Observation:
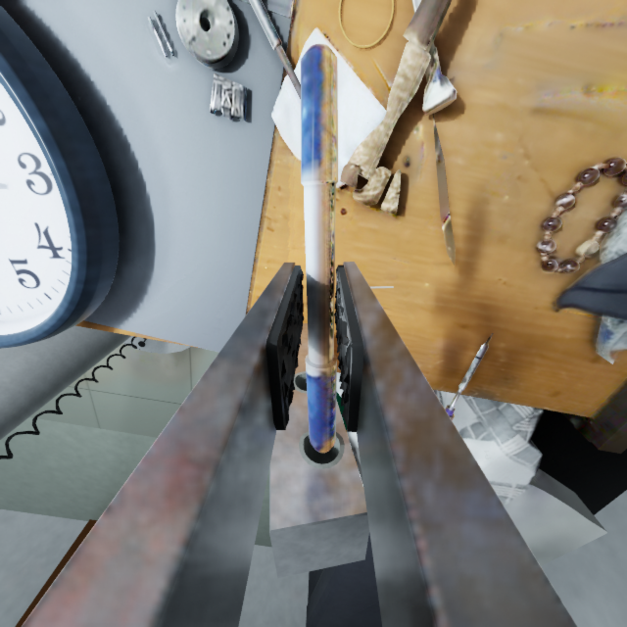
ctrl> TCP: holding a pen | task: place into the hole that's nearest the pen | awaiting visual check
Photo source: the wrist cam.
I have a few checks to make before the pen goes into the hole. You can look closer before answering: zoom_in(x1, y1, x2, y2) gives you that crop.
zoom_in(250, 360, 420, 530)
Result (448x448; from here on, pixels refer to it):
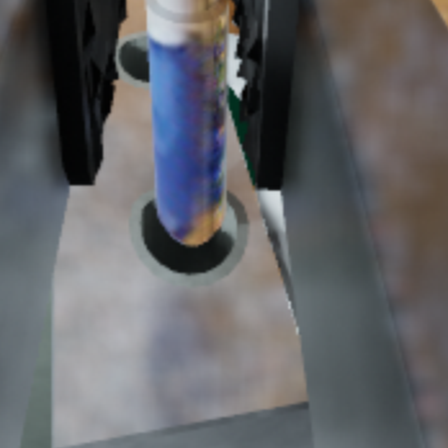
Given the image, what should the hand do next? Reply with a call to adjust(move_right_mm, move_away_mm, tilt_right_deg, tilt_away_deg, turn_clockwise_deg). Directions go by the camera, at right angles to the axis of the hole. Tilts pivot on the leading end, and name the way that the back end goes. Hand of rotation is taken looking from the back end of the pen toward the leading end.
adjust(-0.5, 3.5, 0, -4, 0)
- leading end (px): (190, 226)
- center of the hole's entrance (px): (188, 226)
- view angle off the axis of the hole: 36°
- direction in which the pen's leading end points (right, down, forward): [0.02, 0.92, 0.38]
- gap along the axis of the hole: 5 mm
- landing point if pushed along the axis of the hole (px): (190, 243)
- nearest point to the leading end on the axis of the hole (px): (187, 208)
